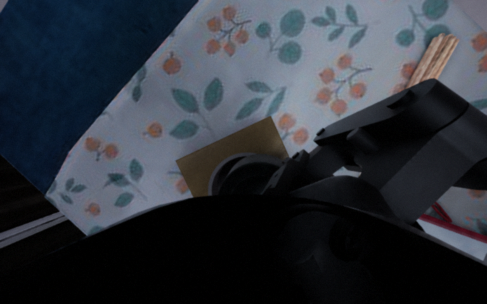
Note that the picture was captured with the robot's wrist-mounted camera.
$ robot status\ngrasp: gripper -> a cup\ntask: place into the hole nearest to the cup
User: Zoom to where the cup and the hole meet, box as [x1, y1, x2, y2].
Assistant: [170, 100, 330, 260]
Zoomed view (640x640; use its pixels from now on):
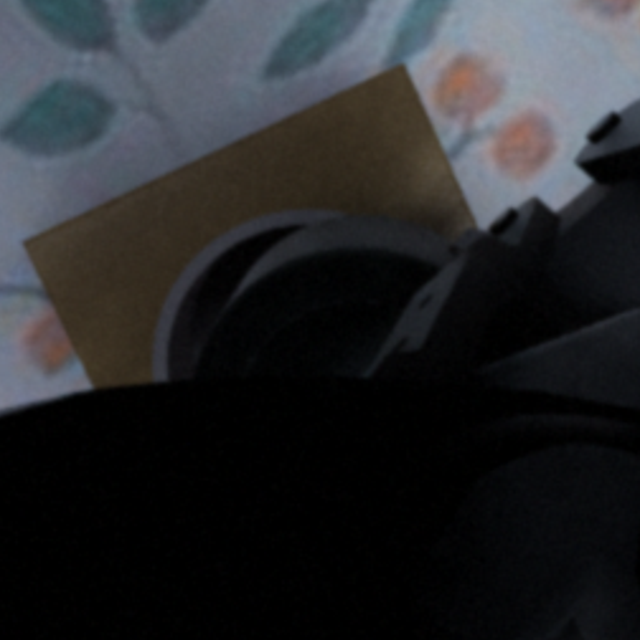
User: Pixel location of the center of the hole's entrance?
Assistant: (309, 367)
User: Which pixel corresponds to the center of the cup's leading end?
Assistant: (365, 362)
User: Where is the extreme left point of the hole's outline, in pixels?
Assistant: (167, 371)
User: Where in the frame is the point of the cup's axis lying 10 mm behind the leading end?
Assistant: (364, 372)
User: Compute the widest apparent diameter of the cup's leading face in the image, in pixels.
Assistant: 303
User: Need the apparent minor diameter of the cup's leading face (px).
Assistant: 291
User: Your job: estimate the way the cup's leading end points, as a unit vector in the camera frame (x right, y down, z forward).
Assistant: [0.14, 0.01, 0.99]
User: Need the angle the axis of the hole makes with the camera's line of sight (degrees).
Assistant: 19
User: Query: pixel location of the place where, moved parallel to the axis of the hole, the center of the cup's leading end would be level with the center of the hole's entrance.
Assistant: (363, 355)
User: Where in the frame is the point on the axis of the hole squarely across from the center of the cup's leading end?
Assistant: (308, 374)
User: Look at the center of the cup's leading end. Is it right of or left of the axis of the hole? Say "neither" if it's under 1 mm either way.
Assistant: Right
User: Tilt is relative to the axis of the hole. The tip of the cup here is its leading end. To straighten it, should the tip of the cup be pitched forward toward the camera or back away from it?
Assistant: The tip should be pitched forward toward the camera.
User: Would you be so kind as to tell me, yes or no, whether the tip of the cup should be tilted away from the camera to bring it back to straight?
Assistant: No
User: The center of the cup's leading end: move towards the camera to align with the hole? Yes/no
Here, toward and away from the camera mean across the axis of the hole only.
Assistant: No
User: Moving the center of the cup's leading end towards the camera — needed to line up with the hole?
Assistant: No
